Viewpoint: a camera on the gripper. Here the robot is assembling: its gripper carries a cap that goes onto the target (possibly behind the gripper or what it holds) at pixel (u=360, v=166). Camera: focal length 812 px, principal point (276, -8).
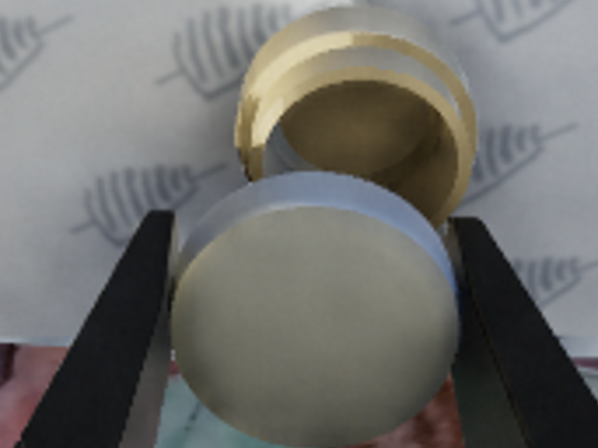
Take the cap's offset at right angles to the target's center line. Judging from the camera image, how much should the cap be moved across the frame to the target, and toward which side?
7.9 mm toward the right
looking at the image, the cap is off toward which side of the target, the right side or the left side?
the left side
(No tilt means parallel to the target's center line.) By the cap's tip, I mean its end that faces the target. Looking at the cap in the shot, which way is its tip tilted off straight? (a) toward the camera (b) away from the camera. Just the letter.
b
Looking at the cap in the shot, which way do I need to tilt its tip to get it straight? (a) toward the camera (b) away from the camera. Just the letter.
a
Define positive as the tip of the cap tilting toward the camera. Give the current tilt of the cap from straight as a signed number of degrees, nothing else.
-5
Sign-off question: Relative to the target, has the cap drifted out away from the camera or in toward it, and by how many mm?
Out away from the camera, 11.1 mm
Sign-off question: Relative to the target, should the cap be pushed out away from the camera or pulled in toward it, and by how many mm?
In toward the camera, 11.1 mm
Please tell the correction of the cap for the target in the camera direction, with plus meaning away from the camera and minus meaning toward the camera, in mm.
-11.1 mm
